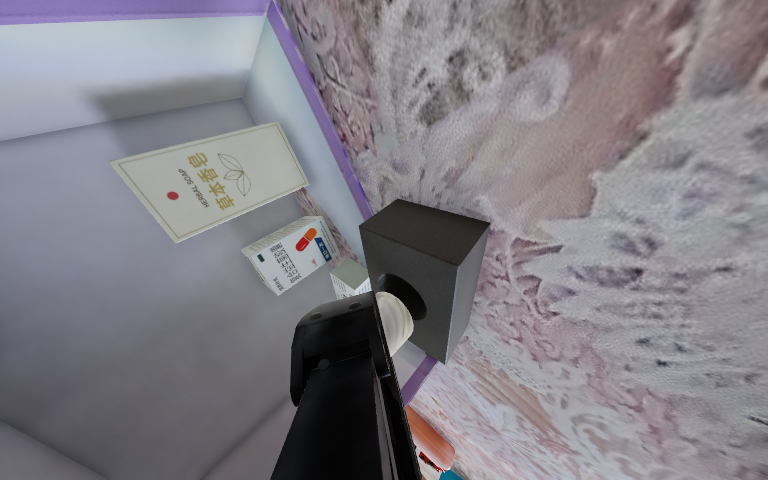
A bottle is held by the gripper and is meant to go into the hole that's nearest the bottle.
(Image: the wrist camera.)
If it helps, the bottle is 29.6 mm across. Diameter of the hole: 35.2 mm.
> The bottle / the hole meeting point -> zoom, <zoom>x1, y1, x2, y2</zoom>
<zoom>340, 250, 450, 360</zoom>
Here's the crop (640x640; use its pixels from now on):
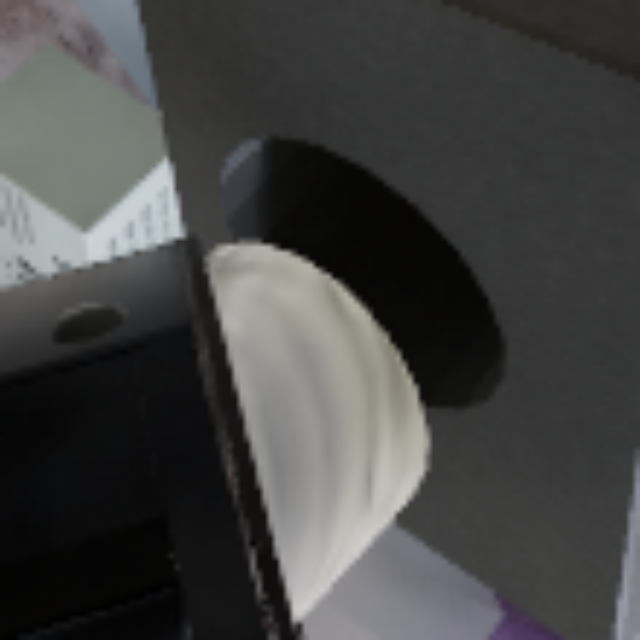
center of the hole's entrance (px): (353, 276)
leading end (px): (318, 361)
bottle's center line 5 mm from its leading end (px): (284, 392)
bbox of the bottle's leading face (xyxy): [214, 235, 437, 486]
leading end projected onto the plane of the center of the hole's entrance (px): (367, 302)
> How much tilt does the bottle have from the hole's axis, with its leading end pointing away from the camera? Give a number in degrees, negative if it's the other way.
5
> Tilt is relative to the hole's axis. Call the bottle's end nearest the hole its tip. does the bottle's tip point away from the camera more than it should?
yes
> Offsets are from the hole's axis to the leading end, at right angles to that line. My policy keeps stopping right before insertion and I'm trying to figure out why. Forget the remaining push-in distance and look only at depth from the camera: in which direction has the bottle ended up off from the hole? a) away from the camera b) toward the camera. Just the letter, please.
a
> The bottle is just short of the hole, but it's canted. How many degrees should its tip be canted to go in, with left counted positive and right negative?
+6°
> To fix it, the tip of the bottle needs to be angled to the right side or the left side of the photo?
It needs to be angled to the left side.
